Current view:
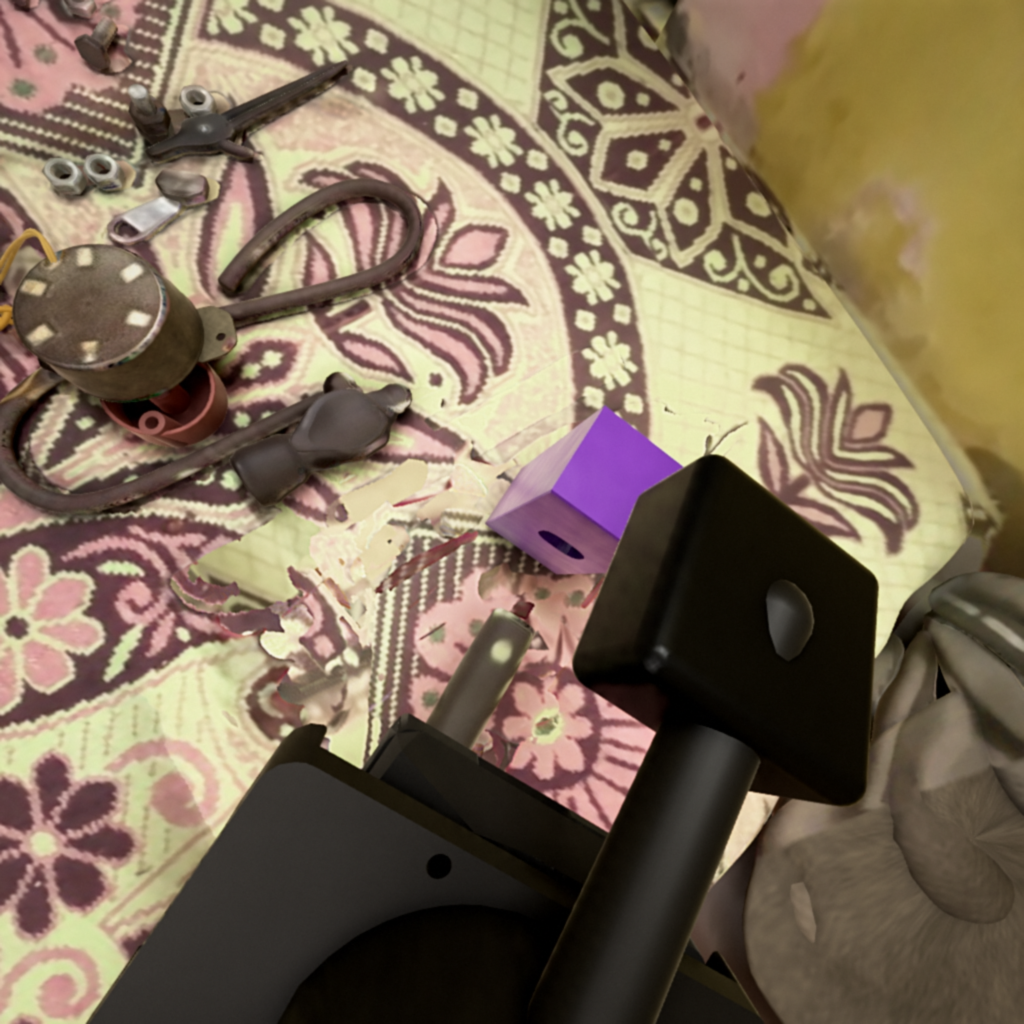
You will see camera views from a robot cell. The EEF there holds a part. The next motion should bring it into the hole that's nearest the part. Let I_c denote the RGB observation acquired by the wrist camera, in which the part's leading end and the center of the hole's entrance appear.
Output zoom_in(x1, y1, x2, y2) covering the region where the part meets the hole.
zoom_in(310, 480, 650, 820)
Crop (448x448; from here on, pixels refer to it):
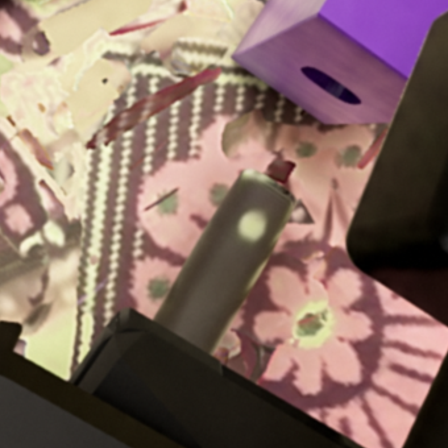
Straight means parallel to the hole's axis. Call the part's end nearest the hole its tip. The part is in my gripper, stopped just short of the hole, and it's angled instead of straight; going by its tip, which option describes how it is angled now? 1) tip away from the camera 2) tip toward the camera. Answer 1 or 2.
1
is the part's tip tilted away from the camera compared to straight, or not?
yes
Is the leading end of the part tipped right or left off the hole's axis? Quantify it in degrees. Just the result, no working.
1° left
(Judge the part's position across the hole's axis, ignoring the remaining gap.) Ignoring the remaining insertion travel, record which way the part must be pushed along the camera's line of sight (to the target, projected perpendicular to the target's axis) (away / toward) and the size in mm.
Toward, 6 mm
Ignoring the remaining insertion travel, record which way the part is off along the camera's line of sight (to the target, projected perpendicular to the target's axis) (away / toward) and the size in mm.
Away, 6 mm
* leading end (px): (271,182)
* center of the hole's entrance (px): (330,85)
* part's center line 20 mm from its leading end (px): (236,243)
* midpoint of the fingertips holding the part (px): (164,359)
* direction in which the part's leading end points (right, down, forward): [0.50, -0.80, 0.33]
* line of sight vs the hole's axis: 75°
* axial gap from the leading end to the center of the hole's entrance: 33 mm
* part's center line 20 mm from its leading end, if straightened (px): (235,242)
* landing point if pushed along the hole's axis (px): (327,89)
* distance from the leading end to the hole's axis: 6 mm
